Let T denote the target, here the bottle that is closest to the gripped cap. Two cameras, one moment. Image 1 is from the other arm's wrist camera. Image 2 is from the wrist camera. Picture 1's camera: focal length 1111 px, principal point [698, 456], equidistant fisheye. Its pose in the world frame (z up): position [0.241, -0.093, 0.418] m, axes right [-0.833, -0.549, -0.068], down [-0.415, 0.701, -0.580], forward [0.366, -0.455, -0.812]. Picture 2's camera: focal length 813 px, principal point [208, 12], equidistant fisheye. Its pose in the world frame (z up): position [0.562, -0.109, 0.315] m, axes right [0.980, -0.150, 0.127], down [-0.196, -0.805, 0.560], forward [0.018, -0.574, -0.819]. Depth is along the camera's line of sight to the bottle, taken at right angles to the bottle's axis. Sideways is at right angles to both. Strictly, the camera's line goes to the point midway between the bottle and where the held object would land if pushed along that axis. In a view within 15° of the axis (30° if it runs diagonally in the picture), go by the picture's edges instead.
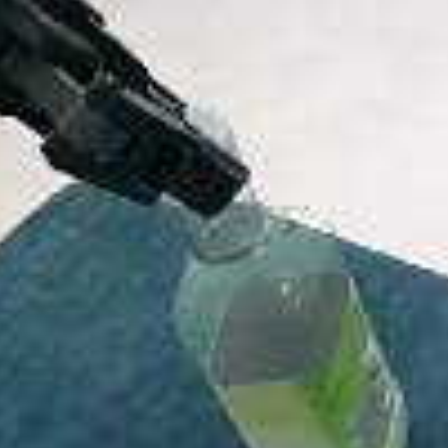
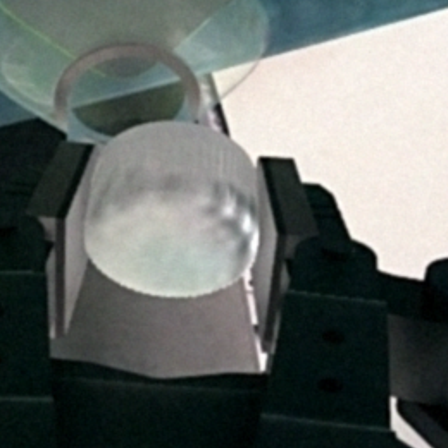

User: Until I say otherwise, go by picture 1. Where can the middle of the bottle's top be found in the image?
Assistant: [231, 230]

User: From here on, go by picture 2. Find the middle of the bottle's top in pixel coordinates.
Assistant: [127, 104]

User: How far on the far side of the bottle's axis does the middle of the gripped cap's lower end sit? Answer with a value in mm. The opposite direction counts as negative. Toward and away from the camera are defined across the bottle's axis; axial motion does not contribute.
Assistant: 0.7

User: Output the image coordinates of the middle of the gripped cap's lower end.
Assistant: [175, 180]

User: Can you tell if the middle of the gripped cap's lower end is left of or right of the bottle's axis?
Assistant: Right

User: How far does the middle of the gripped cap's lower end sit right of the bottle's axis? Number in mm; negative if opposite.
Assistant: 8.1

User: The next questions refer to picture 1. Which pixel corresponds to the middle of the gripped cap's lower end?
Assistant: [198, 172]

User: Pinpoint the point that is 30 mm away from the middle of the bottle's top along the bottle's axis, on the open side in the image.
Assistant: [200, 166]

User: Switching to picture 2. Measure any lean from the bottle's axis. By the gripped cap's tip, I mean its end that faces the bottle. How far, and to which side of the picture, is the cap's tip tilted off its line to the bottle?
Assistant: 9° to the right

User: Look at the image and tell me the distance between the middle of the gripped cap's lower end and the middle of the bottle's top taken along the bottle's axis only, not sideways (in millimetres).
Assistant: 23.5 mm

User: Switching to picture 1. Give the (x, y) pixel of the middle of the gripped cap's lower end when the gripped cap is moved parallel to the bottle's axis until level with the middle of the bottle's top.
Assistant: [221, 221]

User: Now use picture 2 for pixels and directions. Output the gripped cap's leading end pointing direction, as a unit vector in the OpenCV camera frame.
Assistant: [0.03, -0.56, 0.83]

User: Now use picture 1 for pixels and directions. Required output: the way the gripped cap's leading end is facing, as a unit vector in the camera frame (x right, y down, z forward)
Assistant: [-0.04, 0.49, 0.87]

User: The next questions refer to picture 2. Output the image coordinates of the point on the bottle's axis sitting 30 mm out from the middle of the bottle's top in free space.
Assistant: [136, 207]

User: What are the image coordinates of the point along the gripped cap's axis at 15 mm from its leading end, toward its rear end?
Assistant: [170, 239]

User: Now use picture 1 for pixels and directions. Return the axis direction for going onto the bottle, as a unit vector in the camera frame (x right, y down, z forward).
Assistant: [0.07, 0.58, 0.81]

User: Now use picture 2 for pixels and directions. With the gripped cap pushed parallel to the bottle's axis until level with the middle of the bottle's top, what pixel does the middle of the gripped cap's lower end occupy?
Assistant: [165, 103]

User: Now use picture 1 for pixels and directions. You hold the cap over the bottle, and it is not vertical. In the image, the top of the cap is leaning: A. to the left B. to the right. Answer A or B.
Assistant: B
